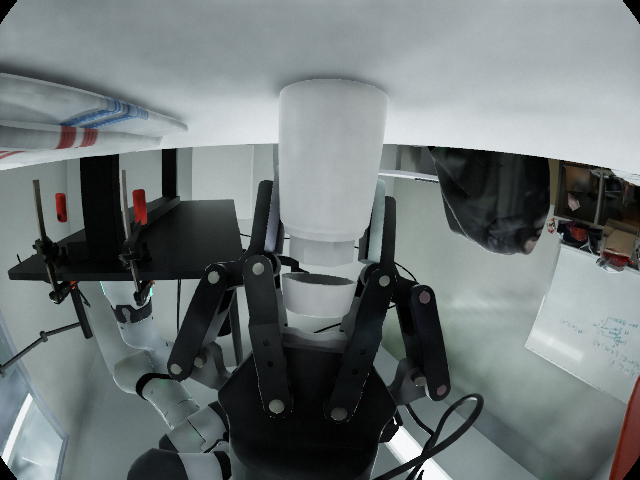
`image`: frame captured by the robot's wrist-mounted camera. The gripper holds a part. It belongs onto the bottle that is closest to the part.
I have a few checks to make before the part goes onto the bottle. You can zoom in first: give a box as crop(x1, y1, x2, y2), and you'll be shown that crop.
crop(250, 230, 360, 340)
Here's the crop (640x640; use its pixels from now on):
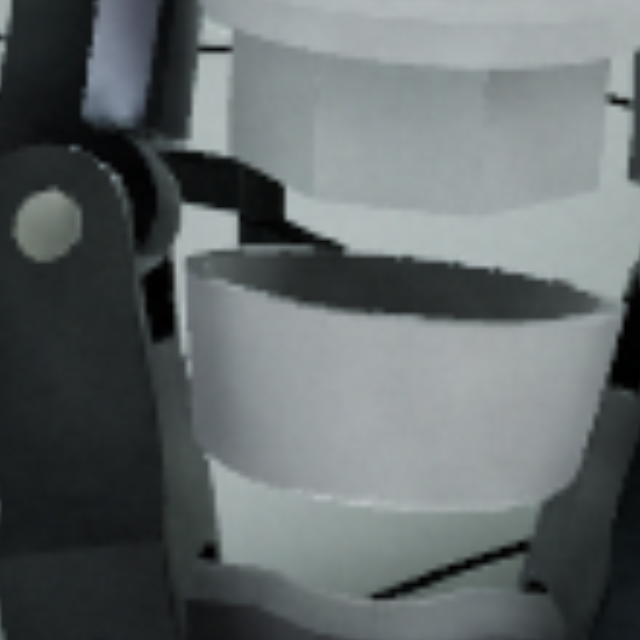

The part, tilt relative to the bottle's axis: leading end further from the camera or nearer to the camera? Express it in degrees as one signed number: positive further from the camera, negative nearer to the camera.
15

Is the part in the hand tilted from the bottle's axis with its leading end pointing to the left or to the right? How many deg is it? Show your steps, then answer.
Leading end at [403, 282]
10 mm back along its center line: [390, 413]
If it were straight, that would be at [396, 402]
The difference has a component of 4.9 px to the left
At about 13.24 px/mm, that's 4.9 / 13.24 = 0.4 mm
Its back end leans asin(0.4 / 10) = 2° that way, so its leading end points to the right
Answer: 2° right

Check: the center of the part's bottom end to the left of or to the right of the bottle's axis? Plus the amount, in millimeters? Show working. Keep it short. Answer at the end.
Leading end at [403, 282], bottle at [419, 148]
Gap along the axis ≈ 10.0 mm
Pushed straight on, it lands at [411, 155]
Its miss has a component of 8.0 px to the left
Scale that way ≈ 13.82 px/mm
Offset = 8.0 / 13.82 = 0.6 mm
Answer: 0.6 mm left

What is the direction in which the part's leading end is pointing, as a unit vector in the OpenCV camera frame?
[0.10, -1.00, 0.00]

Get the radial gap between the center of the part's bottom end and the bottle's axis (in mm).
1.7
